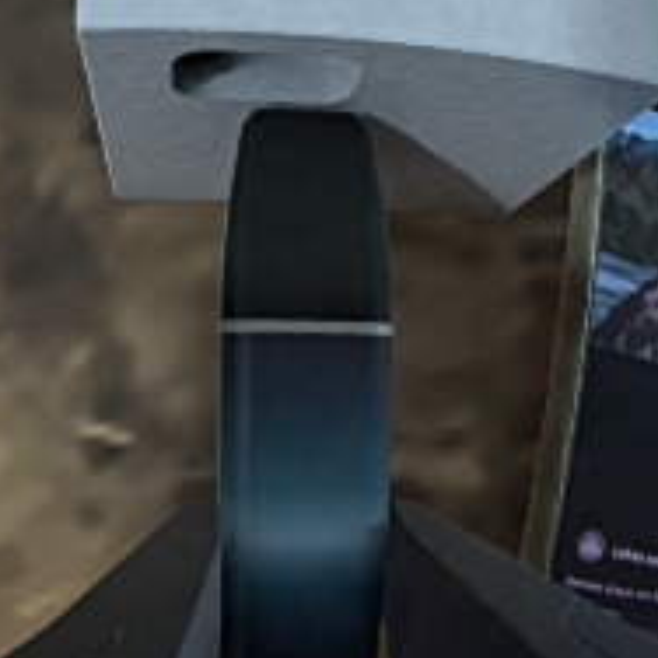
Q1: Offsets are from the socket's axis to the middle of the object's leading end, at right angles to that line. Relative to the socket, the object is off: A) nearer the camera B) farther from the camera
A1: B
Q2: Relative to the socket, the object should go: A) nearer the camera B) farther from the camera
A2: A
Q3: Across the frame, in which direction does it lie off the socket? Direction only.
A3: right
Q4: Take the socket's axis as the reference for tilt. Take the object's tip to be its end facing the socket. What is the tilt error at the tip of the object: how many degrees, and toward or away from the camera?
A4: 7.3° toward the camera
